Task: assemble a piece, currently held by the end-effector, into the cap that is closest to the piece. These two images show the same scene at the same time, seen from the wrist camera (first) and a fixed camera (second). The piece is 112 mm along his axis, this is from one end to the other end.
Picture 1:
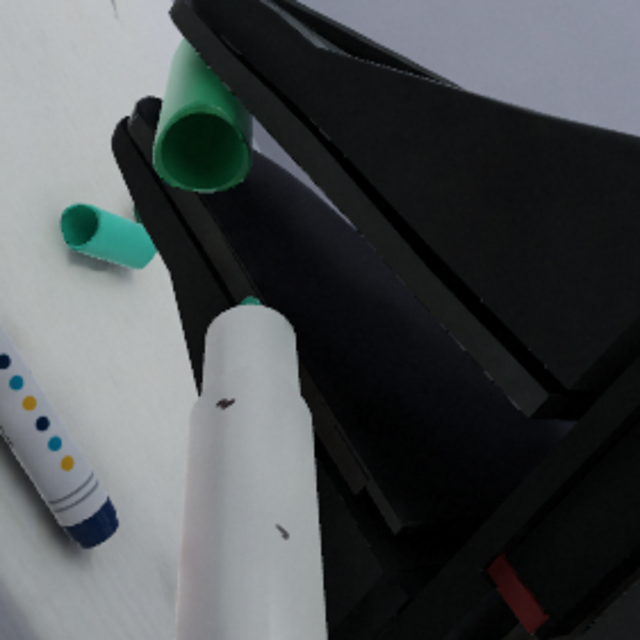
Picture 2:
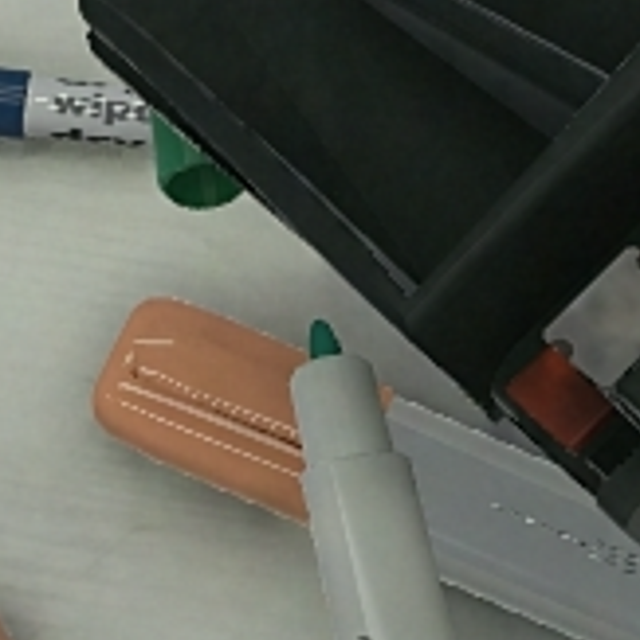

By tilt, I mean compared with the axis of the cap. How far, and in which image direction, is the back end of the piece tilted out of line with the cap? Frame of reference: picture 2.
4° to the right
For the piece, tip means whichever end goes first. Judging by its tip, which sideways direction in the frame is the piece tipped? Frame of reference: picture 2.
Left
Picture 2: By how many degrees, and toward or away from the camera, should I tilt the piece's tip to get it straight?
2 degrees, away from the camera.
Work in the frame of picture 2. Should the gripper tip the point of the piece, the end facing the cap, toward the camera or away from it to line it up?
Away from it
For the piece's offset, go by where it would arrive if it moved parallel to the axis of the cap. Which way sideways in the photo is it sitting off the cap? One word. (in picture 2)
right
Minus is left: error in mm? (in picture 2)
10.6 mm
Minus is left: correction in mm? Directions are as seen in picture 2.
-10.6 mm
